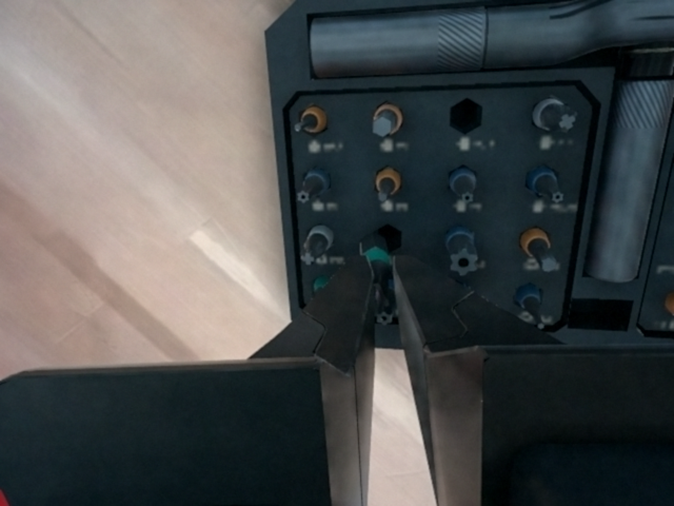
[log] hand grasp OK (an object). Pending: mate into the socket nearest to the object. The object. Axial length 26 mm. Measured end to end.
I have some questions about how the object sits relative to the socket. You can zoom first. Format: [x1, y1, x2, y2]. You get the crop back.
[330, 200, 440, 310]
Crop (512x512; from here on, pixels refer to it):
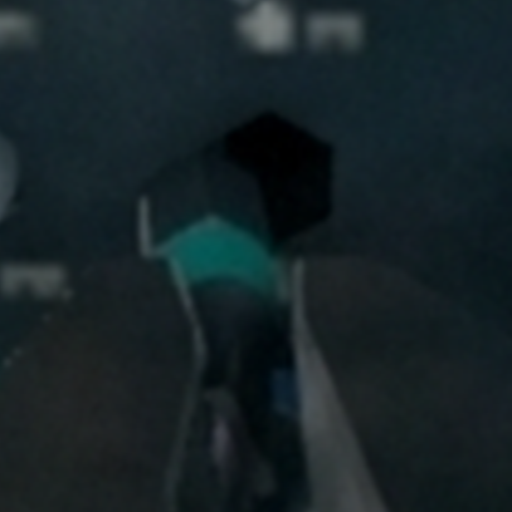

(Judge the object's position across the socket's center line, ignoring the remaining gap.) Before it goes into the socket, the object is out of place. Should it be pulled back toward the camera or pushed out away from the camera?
Pulled back

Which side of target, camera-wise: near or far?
Far.

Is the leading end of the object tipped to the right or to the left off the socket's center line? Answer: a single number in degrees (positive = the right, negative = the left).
-11

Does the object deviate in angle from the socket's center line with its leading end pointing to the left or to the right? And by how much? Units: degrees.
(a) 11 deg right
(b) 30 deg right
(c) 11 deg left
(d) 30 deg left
c
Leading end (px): x=198, y=204
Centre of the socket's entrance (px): x=269, y=179
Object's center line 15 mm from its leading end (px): x=222, y=330
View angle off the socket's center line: 20 deg
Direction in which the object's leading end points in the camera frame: [-0.01, -0.43, 0.90]
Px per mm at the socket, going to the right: 18.0
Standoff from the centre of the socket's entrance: 1.3 mm
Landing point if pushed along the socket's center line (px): x=200, y=196
